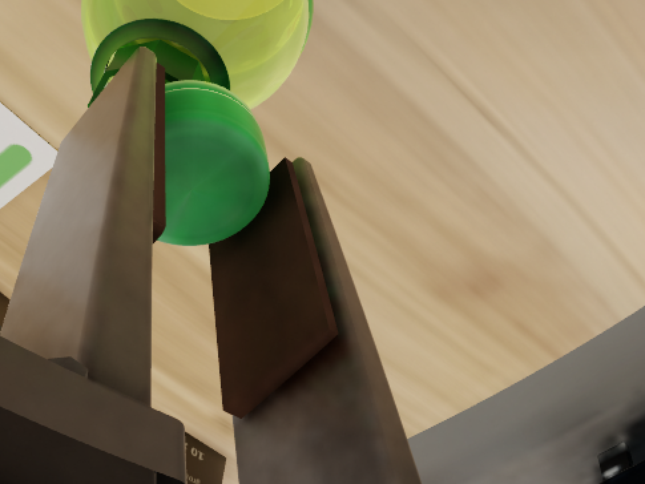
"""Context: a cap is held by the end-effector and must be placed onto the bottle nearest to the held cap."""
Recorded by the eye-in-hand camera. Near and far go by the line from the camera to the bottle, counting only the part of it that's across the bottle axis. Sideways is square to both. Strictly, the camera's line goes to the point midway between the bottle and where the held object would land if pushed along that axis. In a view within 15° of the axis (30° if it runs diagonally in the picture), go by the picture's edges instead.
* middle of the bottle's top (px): [144, 115]
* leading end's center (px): [188, 144]
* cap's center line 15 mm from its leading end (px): [191, 188]
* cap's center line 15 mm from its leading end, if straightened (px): [173, 188]
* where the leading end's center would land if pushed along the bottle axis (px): [193, 129]
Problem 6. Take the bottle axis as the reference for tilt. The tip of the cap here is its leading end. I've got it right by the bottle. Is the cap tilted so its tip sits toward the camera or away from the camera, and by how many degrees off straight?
Tip away from the camera, 5°
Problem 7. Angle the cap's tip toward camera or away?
toward
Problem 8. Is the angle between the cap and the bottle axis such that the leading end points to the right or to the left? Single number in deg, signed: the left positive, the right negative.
12
